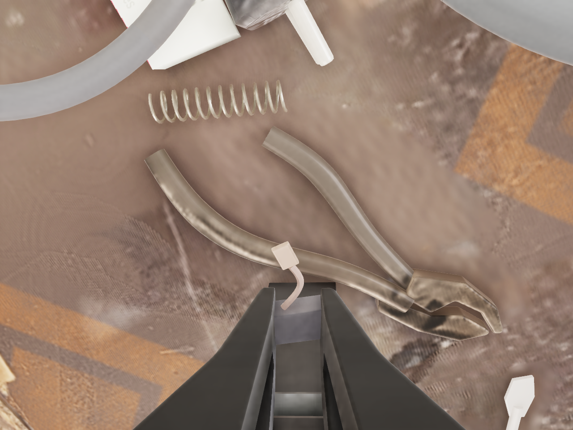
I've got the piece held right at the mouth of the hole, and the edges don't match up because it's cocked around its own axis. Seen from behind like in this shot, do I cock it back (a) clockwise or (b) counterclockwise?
a
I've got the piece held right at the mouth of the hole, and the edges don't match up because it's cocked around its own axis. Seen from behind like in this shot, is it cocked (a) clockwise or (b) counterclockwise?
b
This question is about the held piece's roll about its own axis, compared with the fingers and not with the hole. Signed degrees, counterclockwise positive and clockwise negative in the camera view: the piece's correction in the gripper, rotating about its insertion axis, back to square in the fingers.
-9°
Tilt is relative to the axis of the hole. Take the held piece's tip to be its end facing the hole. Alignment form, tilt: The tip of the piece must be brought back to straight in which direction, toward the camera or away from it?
The tip must be brought back 17° toward the camera.
